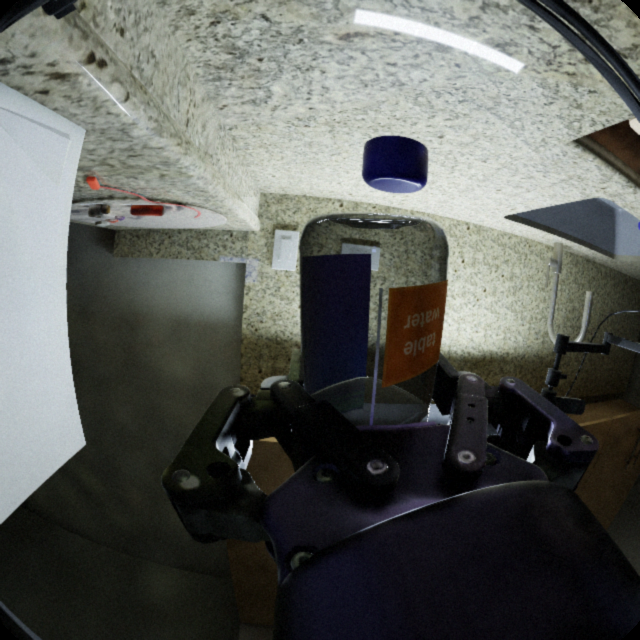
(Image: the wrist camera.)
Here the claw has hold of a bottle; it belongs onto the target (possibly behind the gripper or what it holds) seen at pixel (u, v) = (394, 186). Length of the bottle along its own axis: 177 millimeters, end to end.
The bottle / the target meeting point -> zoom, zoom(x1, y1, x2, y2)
zoom(220, 110, 560, 450)
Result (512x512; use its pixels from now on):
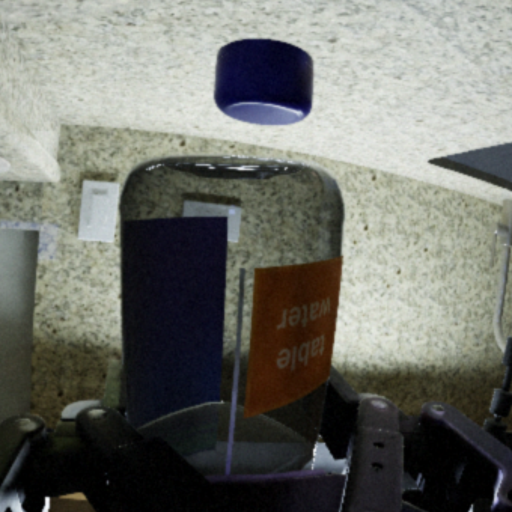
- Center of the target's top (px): (262, 115)
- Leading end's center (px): (234, 159)
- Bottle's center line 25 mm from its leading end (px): (232, 240)
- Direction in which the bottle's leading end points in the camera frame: [0.00, -0.96, -0.29]
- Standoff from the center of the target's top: 15 mm
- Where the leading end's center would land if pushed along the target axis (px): (237, 112)

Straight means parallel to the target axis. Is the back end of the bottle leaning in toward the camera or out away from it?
away

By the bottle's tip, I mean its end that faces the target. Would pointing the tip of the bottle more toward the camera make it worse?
Yes

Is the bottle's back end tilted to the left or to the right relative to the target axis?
Right

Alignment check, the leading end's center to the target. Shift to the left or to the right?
Right

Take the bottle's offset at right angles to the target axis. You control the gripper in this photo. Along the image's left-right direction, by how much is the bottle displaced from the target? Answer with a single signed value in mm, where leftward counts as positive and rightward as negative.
+8 mm
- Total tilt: 9.5 degrees
